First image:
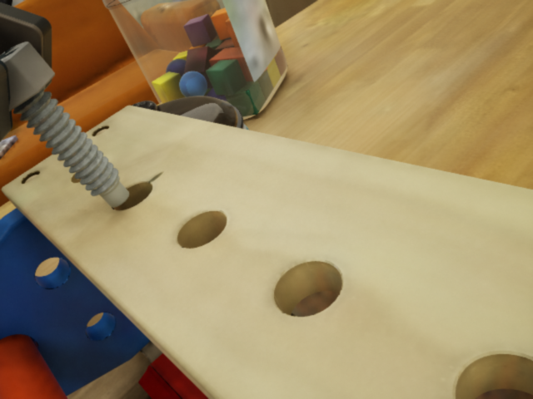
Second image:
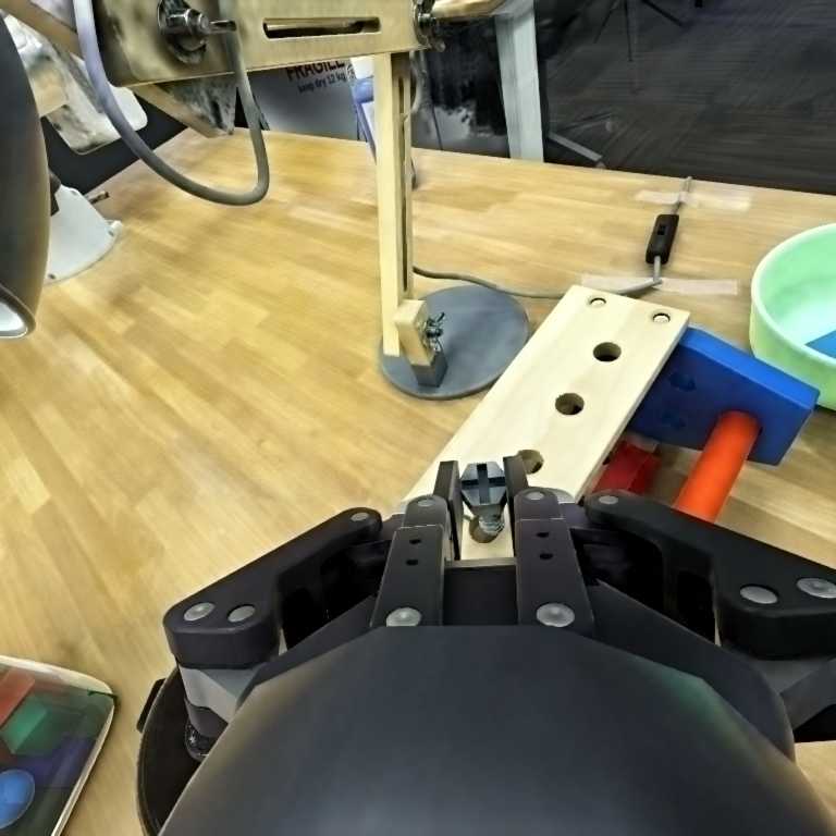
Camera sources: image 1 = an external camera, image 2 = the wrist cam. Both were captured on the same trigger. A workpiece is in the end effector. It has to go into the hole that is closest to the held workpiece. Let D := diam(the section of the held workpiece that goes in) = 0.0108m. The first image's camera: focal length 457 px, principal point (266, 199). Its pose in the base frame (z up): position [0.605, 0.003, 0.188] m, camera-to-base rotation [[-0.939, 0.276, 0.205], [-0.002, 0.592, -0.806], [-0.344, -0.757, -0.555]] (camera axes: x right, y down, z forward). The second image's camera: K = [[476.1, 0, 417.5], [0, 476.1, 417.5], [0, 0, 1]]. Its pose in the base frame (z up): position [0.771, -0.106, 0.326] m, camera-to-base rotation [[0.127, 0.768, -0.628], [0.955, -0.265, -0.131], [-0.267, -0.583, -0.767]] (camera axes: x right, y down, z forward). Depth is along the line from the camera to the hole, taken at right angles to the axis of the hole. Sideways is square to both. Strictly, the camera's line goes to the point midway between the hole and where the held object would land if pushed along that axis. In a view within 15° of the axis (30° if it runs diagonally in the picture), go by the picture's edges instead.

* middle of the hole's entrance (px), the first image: (132, 195)
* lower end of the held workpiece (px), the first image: (120, 200)
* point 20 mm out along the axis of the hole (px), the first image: (98, 145)
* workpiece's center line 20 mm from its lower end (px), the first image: (78, 153)
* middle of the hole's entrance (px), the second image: (484, 527)
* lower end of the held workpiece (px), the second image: (493, 527)
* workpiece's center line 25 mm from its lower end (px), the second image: (489, 508)
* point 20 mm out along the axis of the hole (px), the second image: (476, 508)
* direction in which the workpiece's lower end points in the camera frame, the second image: [0.20, 0.51, 0.84]
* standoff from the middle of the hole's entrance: 0.20 cm
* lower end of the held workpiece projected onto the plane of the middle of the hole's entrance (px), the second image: (494, 529)
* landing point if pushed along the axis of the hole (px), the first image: (123, 204)
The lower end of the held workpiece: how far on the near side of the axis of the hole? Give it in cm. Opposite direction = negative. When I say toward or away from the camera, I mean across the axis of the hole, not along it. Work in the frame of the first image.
0.26
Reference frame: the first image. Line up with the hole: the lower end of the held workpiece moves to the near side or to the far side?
far side
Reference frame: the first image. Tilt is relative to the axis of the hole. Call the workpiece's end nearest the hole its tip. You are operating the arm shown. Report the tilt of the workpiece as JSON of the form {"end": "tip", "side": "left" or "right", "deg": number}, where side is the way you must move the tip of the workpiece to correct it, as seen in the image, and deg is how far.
{"end": "tip", "side": "left", "deg": 7}
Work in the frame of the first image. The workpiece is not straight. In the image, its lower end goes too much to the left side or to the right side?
right
